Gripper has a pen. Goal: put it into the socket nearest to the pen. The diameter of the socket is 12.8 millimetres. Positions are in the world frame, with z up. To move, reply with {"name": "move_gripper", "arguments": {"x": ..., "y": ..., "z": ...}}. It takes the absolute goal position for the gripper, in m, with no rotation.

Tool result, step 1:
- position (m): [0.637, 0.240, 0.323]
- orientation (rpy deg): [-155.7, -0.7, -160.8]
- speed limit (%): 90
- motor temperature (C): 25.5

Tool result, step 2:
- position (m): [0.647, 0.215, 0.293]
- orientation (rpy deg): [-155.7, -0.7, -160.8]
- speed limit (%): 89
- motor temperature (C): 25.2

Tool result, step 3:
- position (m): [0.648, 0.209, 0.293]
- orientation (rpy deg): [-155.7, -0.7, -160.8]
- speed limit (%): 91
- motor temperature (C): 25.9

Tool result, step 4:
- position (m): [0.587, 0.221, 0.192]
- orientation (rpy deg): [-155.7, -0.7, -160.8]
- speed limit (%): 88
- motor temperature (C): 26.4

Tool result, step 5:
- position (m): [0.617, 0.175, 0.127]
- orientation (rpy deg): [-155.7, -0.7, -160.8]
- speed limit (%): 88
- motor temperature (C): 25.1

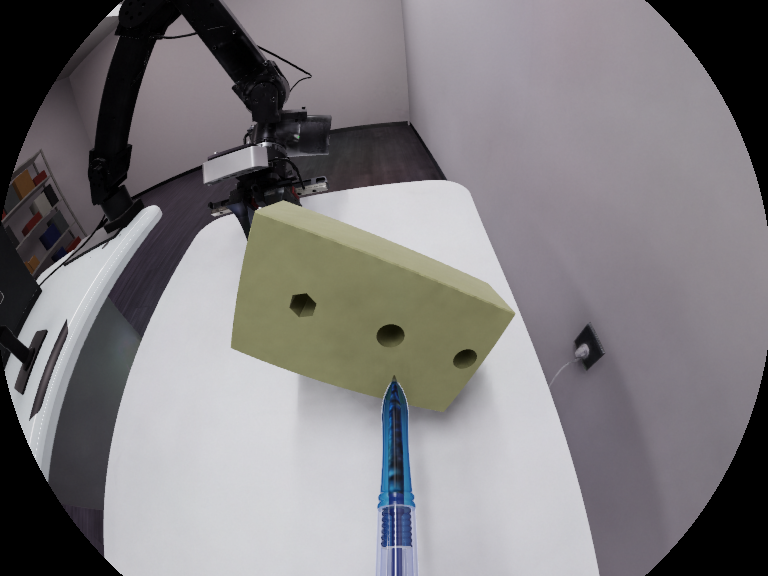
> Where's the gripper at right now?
[0.617, 0.175, 0.127]
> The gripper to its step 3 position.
{"name": "move_gripper", "arguments": {"x": 0.648, "y": 0.209, "z": 0.293}}
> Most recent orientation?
[-155.7, -0.7, -160.8]
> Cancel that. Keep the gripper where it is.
{"name": "move_gripper", "arguments": {"x": 0.617, "y": 0.175, "z": 0.127}}
